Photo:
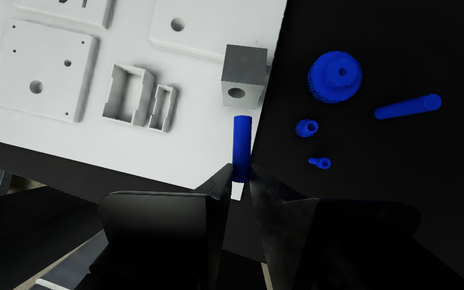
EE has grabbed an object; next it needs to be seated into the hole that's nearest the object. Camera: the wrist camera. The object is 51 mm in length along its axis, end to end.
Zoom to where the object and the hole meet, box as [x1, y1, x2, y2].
[170, 60, 350, 240]
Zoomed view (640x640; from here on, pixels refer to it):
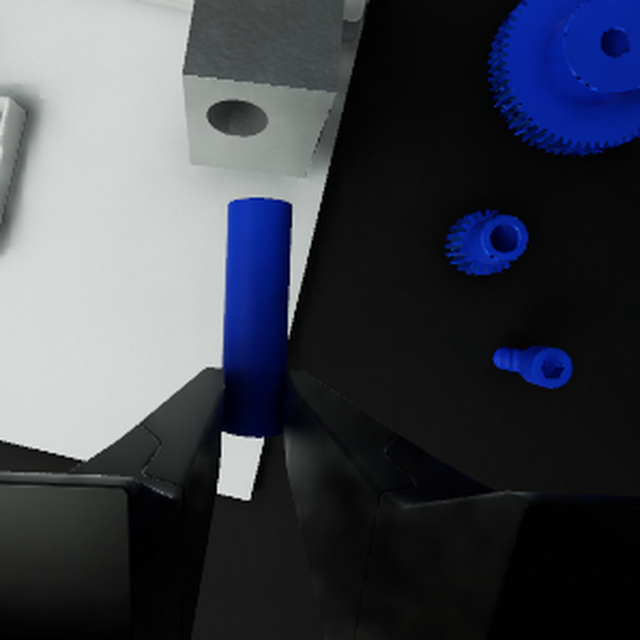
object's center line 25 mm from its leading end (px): [255, 316]
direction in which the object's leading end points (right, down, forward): [0.04, -1.00, 0.01]
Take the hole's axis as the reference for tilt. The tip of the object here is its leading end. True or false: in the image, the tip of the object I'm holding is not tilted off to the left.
False
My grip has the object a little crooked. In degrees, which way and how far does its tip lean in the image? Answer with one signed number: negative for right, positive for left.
5°
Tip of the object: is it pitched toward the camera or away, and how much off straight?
Toward, 13°
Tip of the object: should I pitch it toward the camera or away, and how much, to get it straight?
Away, 13°
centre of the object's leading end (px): [260, 202]
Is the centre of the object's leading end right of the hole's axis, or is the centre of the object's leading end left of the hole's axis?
right
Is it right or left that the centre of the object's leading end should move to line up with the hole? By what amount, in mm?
8.1 mm left
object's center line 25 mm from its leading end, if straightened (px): [247, 312]
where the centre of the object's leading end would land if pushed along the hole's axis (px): [275, 71]
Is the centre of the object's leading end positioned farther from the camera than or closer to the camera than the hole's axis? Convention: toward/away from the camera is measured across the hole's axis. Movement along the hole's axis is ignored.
closer
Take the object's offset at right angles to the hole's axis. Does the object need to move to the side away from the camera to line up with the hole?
Yes
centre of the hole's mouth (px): [237, 119]
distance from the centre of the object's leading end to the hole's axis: 22.7 mm
